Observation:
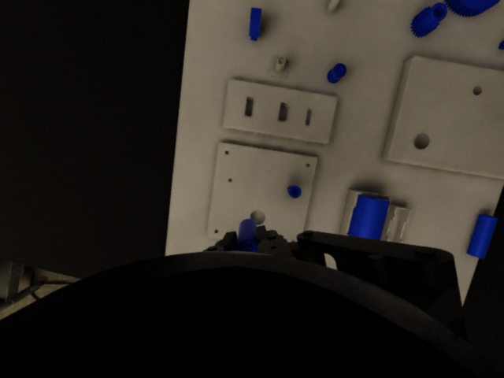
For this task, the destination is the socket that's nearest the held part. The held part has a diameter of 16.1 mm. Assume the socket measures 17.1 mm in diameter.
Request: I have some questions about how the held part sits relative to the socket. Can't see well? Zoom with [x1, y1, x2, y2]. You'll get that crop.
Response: [180, 190, 280, 290]
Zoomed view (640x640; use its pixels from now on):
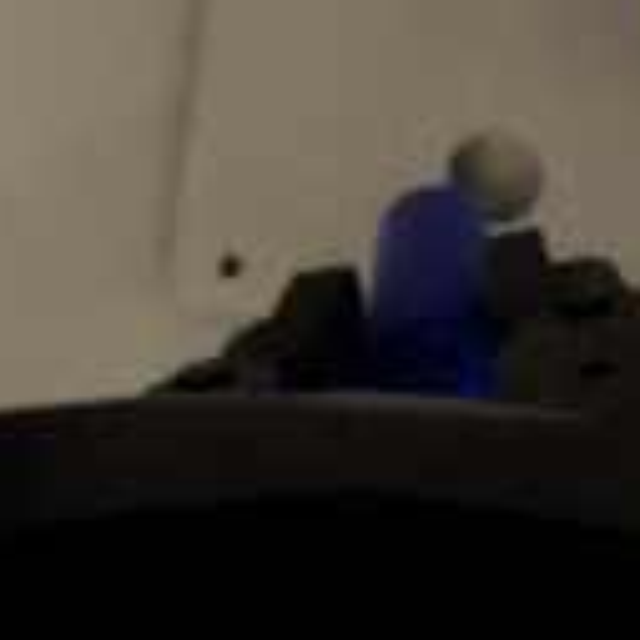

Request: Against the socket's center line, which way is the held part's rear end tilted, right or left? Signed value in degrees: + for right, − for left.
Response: 0

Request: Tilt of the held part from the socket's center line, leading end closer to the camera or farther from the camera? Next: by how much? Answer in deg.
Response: Farther, 1°

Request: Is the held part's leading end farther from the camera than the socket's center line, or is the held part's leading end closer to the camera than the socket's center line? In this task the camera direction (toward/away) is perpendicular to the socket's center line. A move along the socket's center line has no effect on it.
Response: Closer

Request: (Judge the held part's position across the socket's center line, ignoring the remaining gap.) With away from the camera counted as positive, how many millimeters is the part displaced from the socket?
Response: -6.2 mm
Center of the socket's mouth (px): (495, 177)
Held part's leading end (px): (433, 240)
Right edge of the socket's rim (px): (543, 174)
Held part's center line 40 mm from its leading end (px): (434, 357)
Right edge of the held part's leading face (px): (491, 236)
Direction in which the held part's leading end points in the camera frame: [-0.02, -0.14, 0.99]

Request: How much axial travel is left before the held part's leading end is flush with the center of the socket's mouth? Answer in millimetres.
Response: Unclear at this size: probably 29 to 54 mm. A closer look would settle it.
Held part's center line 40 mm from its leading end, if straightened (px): (432, 362)
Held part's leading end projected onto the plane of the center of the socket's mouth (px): (435, 148)
